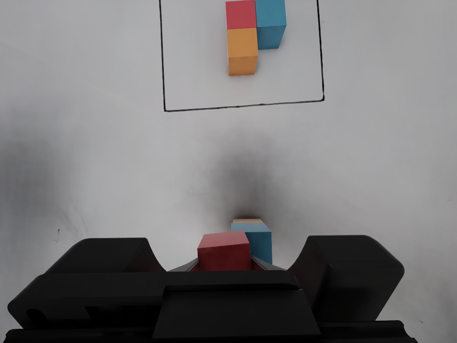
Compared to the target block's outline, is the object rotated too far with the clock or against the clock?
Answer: against

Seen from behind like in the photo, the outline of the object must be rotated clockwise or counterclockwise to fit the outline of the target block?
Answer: clockwise

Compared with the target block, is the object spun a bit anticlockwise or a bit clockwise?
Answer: anticlockwise

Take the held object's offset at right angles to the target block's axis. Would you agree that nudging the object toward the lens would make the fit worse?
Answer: Yes

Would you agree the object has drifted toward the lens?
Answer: Yes

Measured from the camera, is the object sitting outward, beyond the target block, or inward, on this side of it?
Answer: Inward

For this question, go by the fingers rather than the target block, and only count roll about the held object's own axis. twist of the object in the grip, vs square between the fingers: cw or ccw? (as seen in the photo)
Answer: ccw

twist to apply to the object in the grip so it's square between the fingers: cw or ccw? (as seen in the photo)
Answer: cw

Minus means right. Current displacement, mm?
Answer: 25.6 mm

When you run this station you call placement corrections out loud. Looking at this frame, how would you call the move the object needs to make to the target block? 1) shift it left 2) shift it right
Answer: 2

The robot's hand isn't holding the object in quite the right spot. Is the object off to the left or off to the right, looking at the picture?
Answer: It's off to the left.
